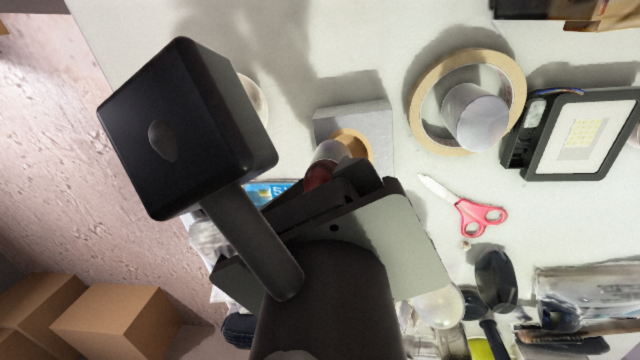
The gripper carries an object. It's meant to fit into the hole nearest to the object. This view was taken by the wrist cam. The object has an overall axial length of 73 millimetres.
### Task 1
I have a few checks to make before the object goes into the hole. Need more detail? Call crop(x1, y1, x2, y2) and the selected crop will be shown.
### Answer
crop(280, 110, 380, 210)
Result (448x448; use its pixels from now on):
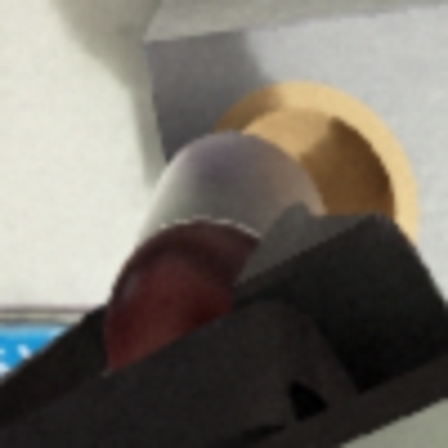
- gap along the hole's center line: 15 mm
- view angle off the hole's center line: 27°
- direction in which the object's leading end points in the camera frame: [0.12, -0.36, 0.93]
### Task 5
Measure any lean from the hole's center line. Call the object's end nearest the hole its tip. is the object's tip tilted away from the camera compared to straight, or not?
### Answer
yes
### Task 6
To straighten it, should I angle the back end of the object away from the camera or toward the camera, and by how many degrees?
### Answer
Away from the camera, 11 degrees
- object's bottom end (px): (239, 242)
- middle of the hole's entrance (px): (304, 213)
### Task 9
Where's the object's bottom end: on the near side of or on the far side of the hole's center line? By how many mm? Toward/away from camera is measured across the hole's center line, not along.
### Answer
far side, 1 mm
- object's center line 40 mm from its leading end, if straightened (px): (221, 342)
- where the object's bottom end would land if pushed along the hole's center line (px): (245, 210)
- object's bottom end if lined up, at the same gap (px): (302, 245)
